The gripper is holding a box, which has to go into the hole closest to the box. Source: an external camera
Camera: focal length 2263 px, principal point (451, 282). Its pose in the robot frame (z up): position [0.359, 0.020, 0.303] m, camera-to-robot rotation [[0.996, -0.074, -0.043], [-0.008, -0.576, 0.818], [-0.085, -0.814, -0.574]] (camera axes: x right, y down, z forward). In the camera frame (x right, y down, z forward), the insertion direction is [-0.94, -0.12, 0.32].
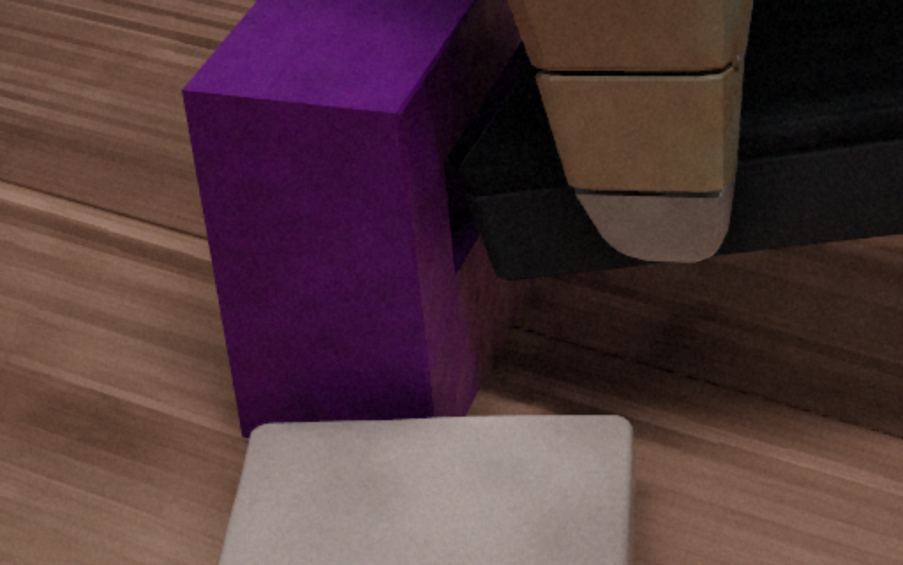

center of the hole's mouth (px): (497, 142)
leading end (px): (517, 156)
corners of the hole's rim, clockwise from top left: (537, 16), (545, 123), (455, 276), (443, 163)
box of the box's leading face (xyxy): [451, 39, 576, 281]
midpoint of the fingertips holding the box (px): (714, 168)
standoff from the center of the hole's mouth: 6 mm
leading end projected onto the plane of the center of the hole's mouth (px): (490, 153)
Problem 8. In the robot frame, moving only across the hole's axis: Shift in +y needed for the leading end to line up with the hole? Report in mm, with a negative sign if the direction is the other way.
4
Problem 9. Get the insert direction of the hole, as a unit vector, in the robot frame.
[-0.94, 0.34, 0.00]
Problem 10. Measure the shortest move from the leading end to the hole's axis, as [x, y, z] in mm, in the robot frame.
[1.6, 4.4, -0.2]
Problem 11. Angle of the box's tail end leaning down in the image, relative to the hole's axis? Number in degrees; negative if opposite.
-12.9
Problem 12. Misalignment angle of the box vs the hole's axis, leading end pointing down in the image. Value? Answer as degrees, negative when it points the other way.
12.9
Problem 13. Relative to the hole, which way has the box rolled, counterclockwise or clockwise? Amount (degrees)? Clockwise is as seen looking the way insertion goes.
clockwise, 1.5°
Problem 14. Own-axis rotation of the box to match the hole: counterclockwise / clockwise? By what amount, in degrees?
counterclockwise, 1.5°
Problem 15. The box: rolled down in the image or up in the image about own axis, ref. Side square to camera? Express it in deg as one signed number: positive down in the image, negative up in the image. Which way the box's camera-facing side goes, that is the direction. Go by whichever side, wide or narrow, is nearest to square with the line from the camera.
26.7
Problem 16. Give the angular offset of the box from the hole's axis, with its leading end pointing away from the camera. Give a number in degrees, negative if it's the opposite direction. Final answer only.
8.7
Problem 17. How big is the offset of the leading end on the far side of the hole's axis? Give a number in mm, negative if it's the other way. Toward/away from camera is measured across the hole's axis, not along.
-4
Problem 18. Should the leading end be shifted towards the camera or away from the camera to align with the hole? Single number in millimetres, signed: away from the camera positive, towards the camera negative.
4
